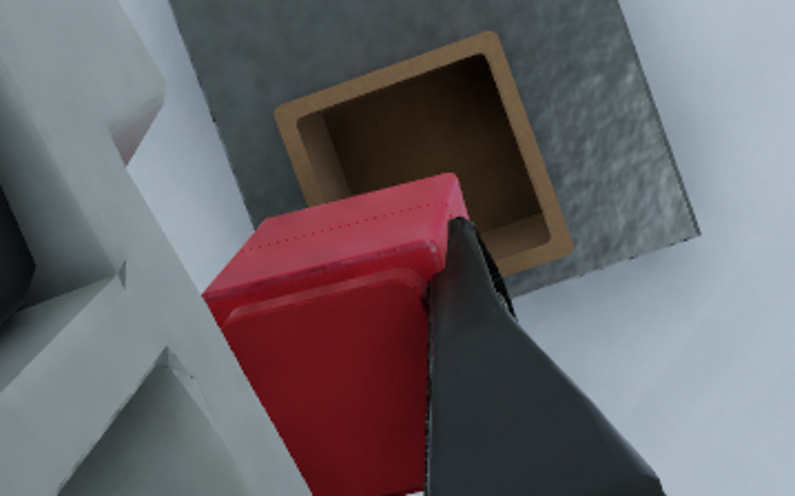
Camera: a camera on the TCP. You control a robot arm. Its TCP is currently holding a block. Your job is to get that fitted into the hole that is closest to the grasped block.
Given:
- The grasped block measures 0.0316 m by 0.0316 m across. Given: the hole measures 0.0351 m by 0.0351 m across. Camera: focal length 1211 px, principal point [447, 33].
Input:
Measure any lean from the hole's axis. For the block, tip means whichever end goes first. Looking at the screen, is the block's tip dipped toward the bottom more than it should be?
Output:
No
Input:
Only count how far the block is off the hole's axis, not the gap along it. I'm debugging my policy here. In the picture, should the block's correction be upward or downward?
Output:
Upward
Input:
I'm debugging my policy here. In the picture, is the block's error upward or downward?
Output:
Downward
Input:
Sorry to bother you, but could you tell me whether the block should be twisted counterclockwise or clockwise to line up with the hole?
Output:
Counterclockwise
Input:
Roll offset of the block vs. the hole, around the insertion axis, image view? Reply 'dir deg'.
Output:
cw 5
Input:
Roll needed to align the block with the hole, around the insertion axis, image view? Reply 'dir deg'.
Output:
ccw 5
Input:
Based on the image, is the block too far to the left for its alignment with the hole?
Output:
Yes
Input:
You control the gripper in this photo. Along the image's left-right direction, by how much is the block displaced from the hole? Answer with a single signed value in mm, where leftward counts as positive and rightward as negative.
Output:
+4 mm
